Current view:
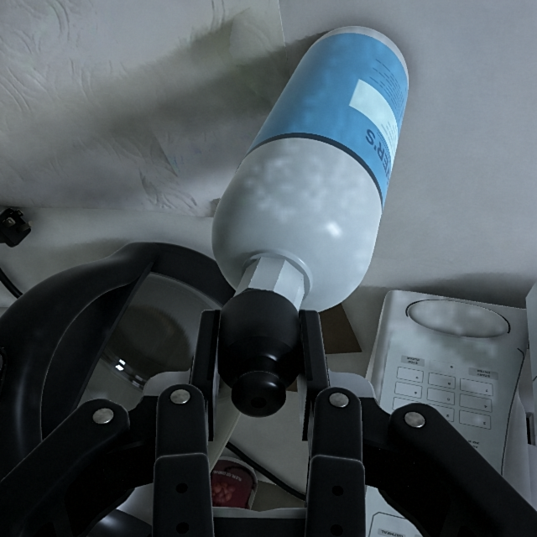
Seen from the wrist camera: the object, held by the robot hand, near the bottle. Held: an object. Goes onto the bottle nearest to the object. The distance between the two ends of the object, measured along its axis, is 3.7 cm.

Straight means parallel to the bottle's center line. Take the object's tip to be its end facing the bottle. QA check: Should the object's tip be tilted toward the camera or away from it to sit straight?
The tip should be tilted 14° toward the camera.

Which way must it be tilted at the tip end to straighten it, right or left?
right
